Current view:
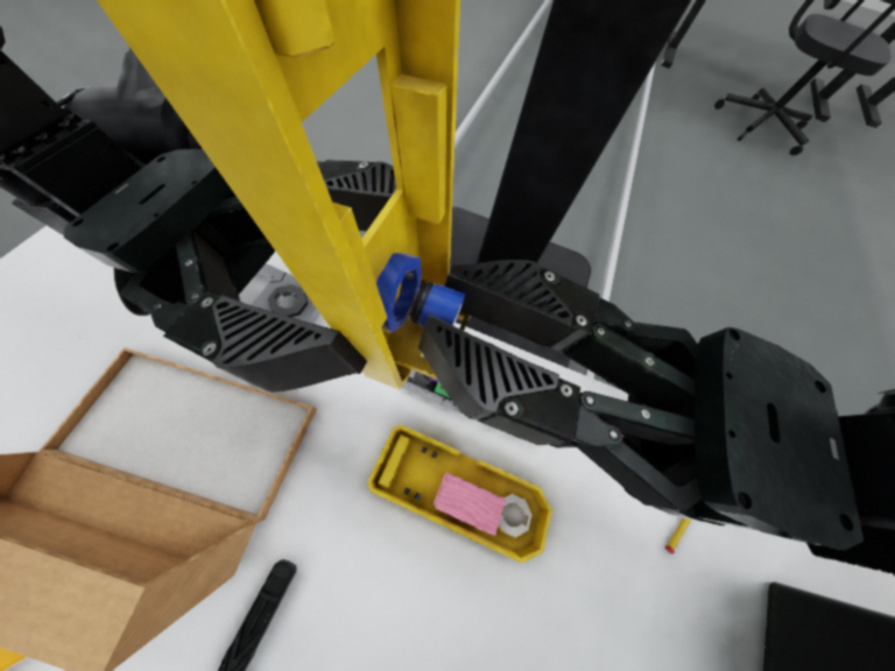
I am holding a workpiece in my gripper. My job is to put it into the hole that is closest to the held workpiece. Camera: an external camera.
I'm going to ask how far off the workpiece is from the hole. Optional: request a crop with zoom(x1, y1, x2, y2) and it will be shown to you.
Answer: zoom(350, 230, 470, 350)
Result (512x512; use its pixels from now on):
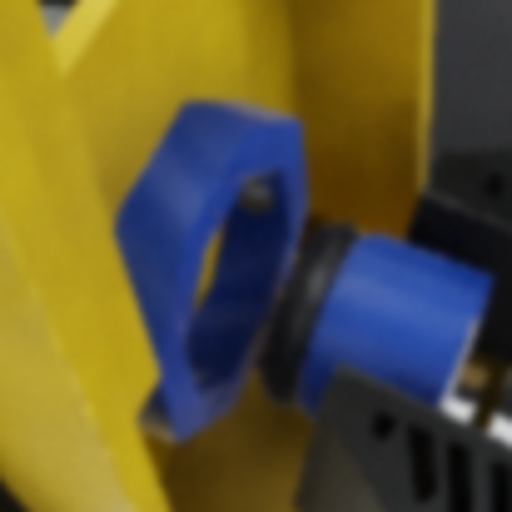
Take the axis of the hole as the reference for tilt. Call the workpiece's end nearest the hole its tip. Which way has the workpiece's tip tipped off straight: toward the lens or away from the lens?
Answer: Toward the lens, by 5°.
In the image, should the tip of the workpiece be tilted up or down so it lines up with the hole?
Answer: down
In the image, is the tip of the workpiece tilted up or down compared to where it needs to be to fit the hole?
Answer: up
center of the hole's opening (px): [240, 282]
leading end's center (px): [293, 307]
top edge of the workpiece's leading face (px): [327, 218]
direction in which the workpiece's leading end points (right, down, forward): [-0.93, -0.36, 0.05]
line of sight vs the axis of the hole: 72 degrees
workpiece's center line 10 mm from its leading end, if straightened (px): [377, 336]
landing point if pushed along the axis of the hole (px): [238, 288]
